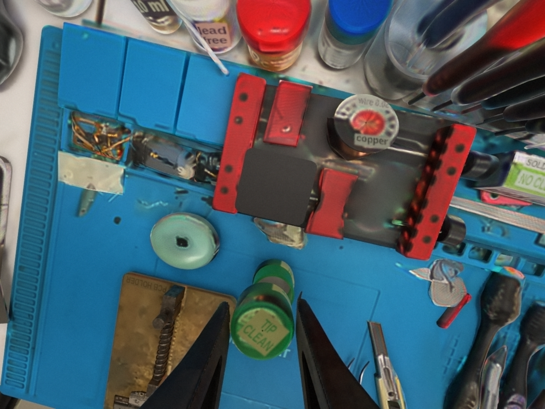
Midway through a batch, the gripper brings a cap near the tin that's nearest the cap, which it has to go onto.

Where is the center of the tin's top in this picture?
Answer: (272, 294)
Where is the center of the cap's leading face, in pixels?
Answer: (263, 309)
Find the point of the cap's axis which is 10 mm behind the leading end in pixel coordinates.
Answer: (262, 321)
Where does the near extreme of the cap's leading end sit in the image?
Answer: (266, 282)
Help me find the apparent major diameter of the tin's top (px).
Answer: 44
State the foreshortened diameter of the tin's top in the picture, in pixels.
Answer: 41
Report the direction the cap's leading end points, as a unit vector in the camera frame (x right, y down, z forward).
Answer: [-0.02, -0.01, 1.00]
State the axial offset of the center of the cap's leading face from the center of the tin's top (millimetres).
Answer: 13.4
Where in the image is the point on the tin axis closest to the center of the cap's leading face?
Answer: (271, 309)
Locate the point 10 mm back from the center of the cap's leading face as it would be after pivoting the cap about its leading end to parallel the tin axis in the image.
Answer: (261, 323)
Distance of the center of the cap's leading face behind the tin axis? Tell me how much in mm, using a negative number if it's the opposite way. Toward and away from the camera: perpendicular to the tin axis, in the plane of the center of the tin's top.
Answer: 1.0
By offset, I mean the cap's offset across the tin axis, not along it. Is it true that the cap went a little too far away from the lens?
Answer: Yes
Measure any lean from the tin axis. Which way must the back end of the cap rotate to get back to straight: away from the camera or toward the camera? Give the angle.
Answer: Away from the camera, 5.9°
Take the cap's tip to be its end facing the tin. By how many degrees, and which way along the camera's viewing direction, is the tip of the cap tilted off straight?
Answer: 5.9° away from the camera
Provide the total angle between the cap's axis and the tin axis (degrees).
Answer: 6.5
